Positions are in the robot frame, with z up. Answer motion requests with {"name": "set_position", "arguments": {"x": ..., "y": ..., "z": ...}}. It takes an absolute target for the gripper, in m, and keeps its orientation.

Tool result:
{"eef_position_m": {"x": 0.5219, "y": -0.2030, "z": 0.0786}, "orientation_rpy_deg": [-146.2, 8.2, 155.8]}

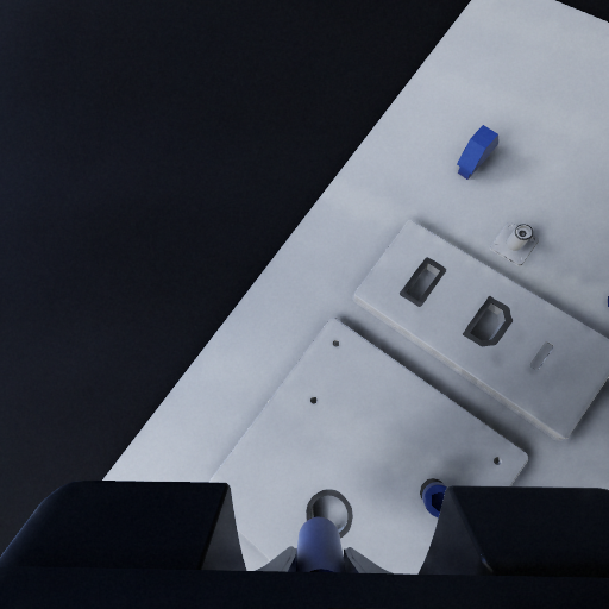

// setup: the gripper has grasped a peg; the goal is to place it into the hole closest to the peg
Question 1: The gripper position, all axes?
{"x": 0.5219, "y": -0.2030, "z": 0.0786}

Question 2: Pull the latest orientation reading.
[-146.2, 8.2, 155.8]

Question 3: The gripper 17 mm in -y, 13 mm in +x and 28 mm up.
{"name": "set_position", "arguments": {"x": 0.5349, "y": -0.2200, "z": 0.1066}}
